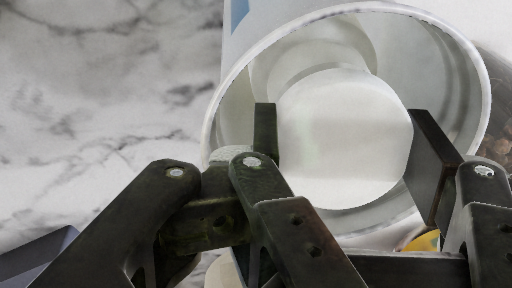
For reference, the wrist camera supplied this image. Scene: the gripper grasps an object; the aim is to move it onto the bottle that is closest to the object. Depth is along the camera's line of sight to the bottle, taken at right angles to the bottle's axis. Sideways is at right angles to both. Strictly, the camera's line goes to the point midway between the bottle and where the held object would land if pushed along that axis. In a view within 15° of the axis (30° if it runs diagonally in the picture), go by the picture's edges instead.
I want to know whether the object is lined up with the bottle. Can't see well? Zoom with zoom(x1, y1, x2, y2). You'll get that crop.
zoom(220, 0, 470, 250)
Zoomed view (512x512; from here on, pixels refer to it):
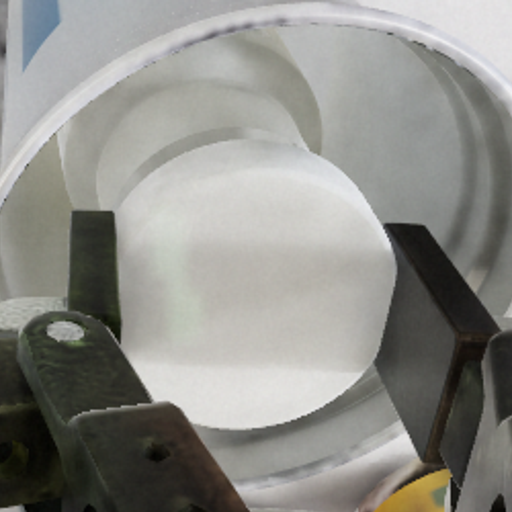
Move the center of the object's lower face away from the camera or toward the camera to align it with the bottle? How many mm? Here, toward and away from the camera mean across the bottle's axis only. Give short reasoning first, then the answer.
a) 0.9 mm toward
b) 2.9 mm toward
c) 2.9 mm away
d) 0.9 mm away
Leading end at (237, 272), bottle at (217, 225)
Gap along the axis ≈ 17.5 mm
Pushed straight on, it lands at (215, 213)
Its miss has a component of 12.7 px toward the camera
Scale that way ≈ 4.39 px/mm
Offset = 12.7 / 4.39 = 2.9 mm
Final answer: c
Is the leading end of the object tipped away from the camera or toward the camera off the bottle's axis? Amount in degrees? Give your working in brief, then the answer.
If it were straight, the object would be seen about 40° from end-on
It's seen about 28° from end-on
Its back end leans 40 - 28 = 12° toward the camera, so its leading end points away from the camera
Final answer: 12° away
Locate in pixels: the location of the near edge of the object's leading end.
(191, 148)
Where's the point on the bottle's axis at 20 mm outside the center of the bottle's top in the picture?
(243, 294)
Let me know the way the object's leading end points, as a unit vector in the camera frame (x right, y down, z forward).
[-0.02, -0.47, 0.88]
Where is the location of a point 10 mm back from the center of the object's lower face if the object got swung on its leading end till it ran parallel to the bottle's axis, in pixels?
(251, 310)
